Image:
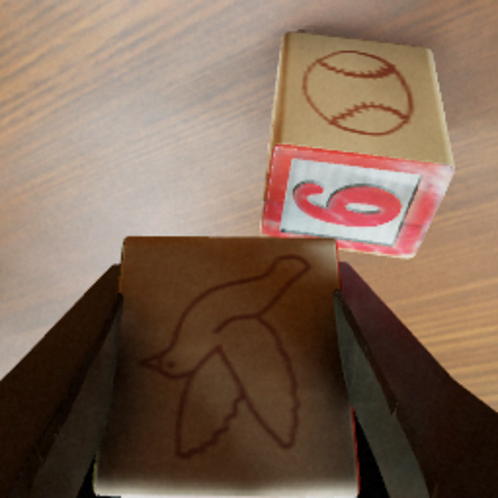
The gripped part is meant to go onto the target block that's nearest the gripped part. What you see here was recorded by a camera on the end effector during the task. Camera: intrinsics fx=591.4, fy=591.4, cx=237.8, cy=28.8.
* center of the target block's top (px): (348, 207)
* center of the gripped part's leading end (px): (230, 264)
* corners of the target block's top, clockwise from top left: (271, 143), (459, 167), (414, 261), (258, 240)
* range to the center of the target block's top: 11.1 cm
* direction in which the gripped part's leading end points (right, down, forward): [0.01, -0.79, 0.61]
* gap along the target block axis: 13.2 mm
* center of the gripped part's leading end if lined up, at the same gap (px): (351, 278)
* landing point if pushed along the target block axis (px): (240, 194)
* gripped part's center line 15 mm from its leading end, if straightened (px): (217, 362)
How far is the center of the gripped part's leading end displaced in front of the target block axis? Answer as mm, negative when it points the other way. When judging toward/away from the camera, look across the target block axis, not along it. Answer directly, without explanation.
+1.0
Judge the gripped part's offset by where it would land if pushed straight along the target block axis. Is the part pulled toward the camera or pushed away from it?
pulled
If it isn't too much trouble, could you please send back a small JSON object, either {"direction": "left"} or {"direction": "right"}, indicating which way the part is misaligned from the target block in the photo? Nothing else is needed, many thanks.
{"direction": "left"}
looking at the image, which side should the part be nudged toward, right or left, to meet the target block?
right
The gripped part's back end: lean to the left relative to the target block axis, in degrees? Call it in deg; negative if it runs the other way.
-6
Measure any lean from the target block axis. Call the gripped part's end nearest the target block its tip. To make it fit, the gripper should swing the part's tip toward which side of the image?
Right
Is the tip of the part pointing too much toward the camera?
Yes
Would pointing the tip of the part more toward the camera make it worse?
Yes
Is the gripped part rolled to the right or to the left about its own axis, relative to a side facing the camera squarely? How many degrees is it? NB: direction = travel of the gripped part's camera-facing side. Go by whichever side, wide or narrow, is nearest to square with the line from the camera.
1° left
